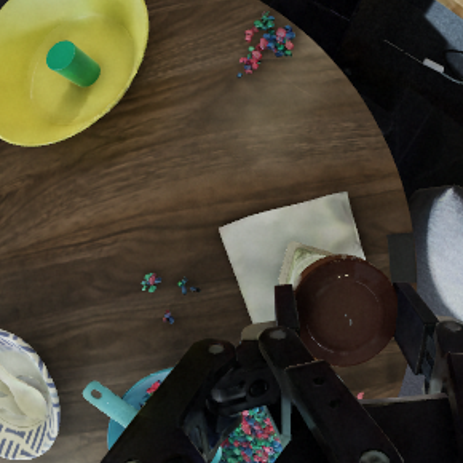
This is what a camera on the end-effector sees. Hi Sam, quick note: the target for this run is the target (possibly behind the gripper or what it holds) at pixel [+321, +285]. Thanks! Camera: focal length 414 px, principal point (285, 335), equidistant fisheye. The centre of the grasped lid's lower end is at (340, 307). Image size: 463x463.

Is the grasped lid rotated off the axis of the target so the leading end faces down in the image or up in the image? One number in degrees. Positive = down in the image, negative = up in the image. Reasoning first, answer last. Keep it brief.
Leading end at (340, 307)
10 mm back along its center line: (344, 313)
If it were straight, that would be at (345, 312)
The difference has a component of 0.7 px down in the image
At about 2.46 px/mm, that's 0.7 / 2.46 = 0.3 mm
Its tail end leans asin(0.3 / 10) = 2° that way, so its leading end points up in the image
Final answer: -2
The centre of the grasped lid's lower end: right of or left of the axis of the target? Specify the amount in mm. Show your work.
Leading end at (340, 307), target at (321, 285)
Gap along the axis ≈ 107.9 mm
Pushed straight on, it lands at (310, 273)
Its miss has a component of 10.4 px left
Scale that way ≈ 1.47 px/mm
Offset = 10.4 / 1.47 = 7.1 mm
Final answer: 7.1 mm left
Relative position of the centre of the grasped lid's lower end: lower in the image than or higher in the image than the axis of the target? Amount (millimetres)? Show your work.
Leading end at (340, 307), target at (321, 285)
Gap along the axis ≈ 107.9 mm
Pushed straight on, it lands at (310, 273)
Its miss has a component of 12.8 px up in the image
Scale that way ≈ 1.46 px/mm
Offset = 12.8 / 1.46 = 8.8 mm
Final answer: 8.8 mm higher
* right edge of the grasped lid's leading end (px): (392, 307)
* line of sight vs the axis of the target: 12 degrees
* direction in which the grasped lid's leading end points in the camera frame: [-0.03, -0.31, 0.95]
